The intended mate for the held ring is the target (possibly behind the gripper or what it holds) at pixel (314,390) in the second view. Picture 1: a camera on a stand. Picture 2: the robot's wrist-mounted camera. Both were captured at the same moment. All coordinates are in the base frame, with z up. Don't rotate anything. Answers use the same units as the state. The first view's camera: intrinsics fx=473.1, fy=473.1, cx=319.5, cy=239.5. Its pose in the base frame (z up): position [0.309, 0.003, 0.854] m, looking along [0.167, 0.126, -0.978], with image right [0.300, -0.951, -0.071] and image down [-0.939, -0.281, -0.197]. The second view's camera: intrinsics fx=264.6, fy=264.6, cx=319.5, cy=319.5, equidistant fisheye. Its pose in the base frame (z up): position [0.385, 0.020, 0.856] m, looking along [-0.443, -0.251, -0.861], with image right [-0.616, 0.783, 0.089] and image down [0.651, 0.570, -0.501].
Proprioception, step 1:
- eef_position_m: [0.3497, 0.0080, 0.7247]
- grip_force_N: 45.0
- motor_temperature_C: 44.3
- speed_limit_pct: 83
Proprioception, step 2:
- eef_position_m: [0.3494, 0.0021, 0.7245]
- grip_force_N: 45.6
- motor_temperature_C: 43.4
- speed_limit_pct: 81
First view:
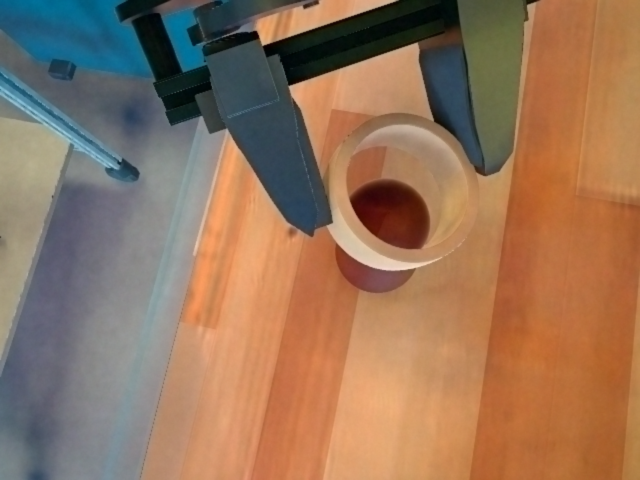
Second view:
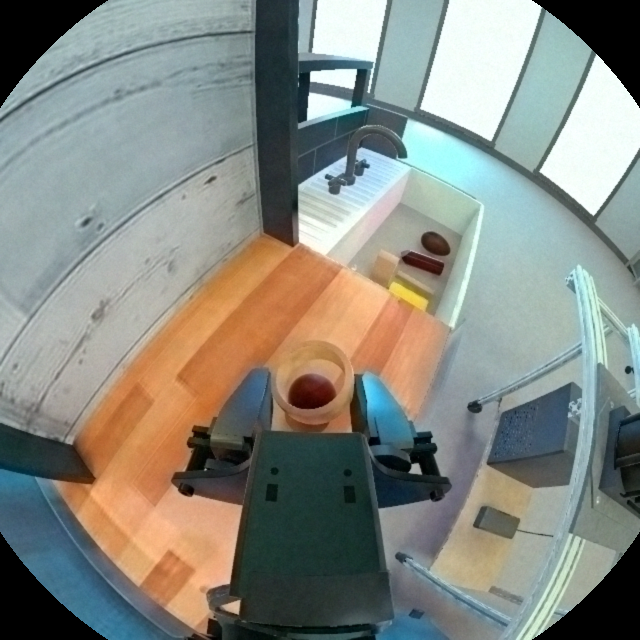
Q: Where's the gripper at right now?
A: [0.3494, 0.0021, 0.7245]
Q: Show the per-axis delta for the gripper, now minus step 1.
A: [-0.0003, -0.0059, -0.0002]
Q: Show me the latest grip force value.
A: 45.6 N
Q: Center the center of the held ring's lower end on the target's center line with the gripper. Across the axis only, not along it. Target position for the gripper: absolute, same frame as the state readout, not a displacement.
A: [0.3491, 0.0014, 0.7245]
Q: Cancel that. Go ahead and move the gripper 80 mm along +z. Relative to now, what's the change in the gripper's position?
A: [0.0000, 0.0000, 0.0800]
